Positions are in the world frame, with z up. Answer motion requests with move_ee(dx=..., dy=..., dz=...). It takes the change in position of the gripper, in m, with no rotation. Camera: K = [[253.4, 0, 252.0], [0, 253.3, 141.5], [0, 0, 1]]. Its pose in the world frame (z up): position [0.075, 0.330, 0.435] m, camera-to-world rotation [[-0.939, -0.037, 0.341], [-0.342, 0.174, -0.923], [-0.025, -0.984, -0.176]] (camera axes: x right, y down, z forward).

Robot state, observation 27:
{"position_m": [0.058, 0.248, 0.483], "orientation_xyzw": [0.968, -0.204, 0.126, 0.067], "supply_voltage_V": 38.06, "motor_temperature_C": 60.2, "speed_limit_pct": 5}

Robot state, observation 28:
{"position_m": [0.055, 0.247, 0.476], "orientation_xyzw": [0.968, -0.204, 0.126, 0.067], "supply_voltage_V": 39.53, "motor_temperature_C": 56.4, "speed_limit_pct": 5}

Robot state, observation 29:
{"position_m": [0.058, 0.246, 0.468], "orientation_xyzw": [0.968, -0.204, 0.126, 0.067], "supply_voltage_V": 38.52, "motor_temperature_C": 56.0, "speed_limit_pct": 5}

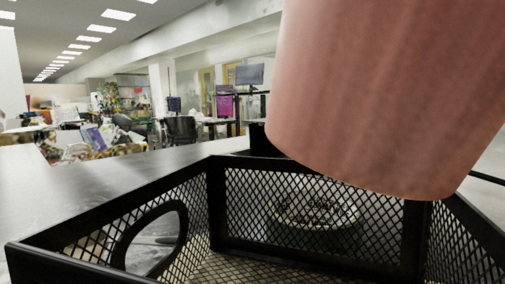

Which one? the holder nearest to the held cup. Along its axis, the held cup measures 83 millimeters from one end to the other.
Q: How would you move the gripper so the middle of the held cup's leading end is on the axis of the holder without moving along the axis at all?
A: move_ee(dx=0.020, dy=0.006, dz=0.000)
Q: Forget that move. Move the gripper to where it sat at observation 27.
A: move_ee(dx=0.000, dy=0.002, dz=0.015)
